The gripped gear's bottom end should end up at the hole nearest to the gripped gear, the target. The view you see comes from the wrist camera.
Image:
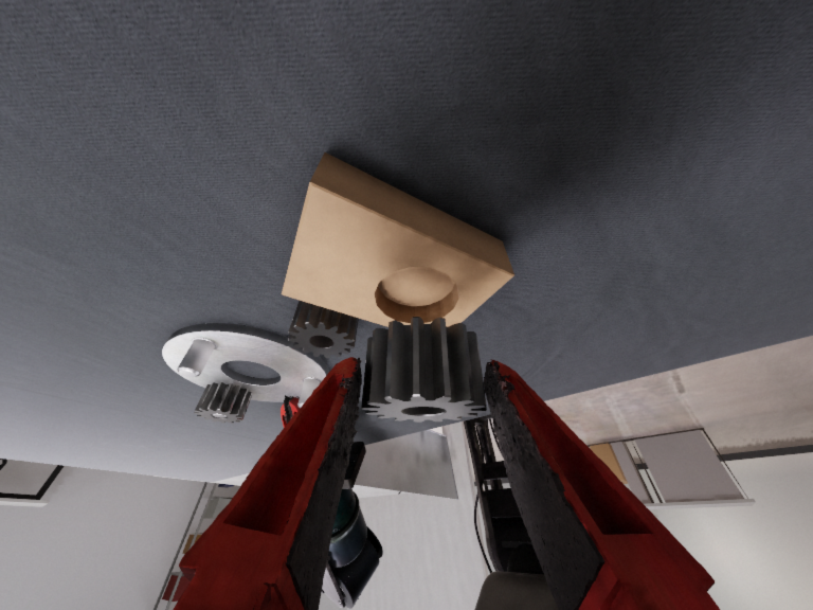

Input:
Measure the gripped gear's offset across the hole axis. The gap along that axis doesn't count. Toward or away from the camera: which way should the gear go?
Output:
Away from the camera
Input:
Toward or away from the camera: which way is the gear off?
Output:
Toward the camera
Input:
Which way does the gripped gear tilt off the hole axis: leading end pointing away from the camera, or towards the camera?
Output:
Towards
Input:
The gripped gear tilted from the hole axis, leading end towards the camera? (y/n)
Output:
Yes
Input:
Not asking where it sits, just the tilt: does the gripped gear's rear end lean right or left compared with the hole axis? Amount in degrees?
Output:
1° left
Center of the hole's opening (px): x=416, y=298
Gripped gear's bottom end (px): x=422, y=342
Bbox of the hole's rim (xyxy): [375, 267, 458, 323]
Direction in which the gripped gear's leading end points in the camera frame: [0.01, -0.84, 0.53]
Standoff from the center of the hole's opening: 36.7 mm
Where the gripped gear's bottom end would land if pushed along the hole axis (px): x=419, y=277
